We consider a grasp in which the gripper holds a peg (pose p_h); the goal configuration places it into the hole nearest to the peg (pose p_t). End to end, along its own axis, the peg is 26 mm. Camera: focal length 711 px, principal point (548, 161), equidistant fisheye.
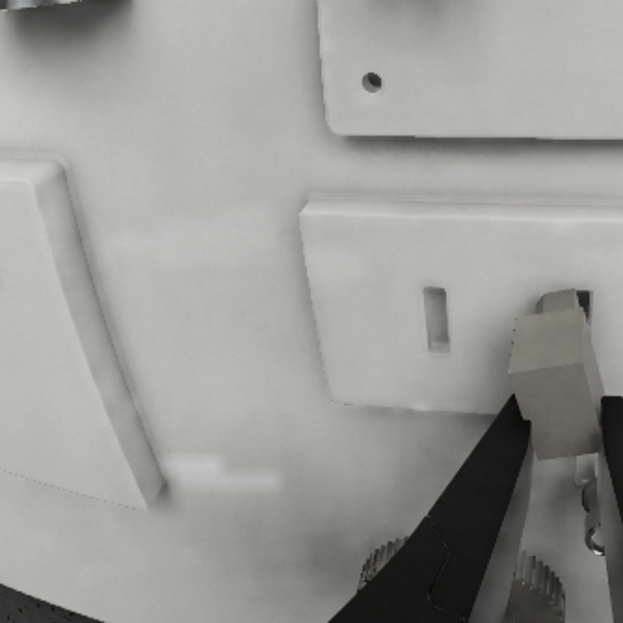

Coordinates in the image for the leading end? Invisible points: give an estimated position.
(563, 325)
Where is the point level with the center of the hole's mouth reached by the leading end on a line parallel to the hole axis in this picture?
(563, 314)
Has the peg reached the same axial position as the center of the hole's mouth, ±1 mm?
no
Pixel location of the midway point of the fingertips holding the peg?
(574, 404)
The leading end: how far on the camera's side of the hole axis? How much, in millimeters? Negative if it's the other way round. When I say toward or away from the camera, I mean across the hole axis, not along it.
+3.7
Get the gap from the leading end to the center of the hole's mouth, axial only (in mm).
3.9
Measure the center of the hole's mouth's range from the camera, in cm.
14.7 cm
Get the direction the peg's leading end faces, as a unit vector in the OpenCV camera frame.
[0.05, -0.39, 0.92]
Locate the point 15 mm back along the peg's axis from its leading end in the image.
(561, 374)
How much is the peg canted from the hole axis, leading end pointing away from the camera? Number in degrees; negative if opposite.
-2
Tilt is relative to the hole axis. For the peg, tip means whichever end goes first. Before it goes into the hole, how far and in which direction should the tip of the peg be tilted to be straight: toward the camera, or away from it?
2° away from the camera
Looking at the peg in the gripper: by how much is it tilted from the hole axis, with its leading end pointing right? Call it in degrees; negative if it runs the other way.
+1
